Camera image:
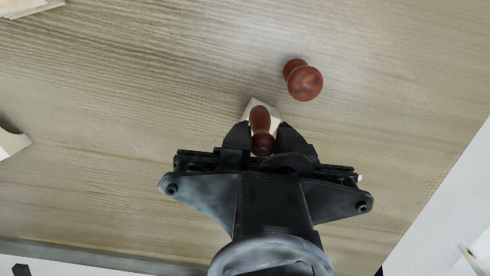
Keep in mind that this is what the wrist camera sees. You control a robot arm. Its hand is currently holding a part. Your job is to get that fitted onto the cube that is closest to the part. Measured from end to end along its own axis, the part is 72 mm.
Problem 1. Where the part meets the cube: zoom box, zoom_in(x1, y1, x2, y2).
zoom_in(200, 60, 320, 180)
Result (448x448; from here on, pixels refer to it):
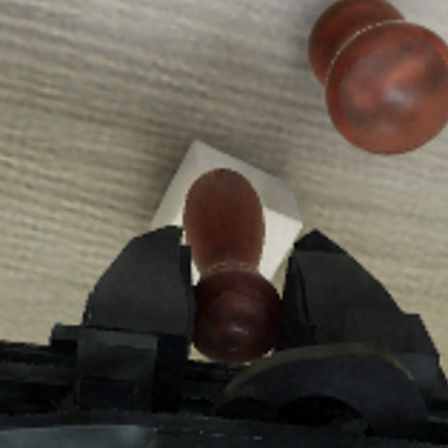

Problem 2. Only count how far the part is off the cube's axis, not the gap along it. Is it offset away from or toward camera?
Toward

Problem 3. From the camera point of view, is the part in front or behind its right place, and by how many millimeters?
In front, 13.6 mm

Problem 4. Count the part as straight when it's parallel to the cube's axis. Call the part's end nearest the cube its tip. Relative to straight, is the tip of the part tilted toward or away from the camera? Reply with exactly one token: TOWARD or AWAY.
AWAY

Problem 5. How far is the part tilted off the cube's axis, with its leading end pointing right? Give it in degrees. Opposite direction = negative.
0.1

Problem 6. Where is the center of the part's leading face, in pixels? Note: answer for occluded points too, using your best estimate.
(221, 200)

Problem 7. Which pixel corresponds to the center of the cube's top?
(225, 248)

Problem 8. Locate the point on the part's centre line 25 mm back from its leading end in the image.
(225, 238)

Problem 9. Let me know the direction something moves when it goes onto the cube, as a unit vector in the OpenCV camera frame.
[0.01, -0.46, 0.89]

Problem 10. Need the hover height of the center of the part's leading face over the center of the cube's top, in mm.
1.7 mm

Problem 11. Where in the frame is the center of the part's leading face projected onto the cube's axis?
(225, 250)

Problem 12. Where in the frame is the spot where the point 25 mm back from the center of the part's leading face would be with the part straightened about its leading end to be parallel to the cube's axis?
(225, 242)

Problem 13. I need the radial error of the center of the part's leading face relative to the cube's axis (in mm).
13.6 mm
